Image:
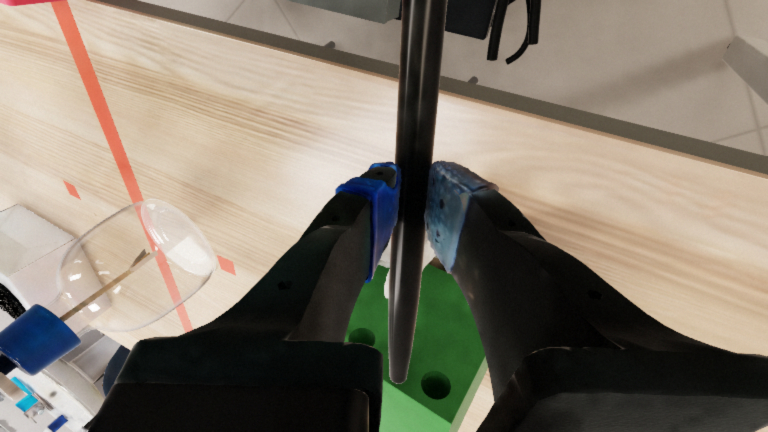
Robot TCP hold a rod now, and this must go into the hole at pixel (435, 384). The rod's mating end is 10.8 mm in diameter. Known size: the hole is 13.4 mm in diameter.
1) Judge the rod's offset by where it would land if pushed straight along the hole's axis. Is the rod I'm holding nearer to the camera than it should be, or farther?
It's nearer than it should be.

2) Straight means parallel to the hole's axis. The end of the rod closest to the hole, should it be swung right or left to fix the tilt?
It should be swung left.

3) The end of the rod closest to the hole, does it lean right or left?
It leans right.

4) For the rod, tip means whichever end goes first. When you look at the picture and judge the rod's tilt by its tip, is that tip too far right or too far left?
The tip is too far right.

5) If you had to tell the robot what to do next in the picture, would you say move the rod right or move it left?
I'd say move it right.

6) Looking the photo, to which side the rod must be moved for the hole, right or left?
Right

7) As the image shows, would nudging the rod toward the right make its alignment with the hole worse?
No

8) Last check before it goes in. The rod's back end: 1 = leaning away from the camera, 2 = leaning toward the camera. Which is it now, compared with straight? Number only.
1
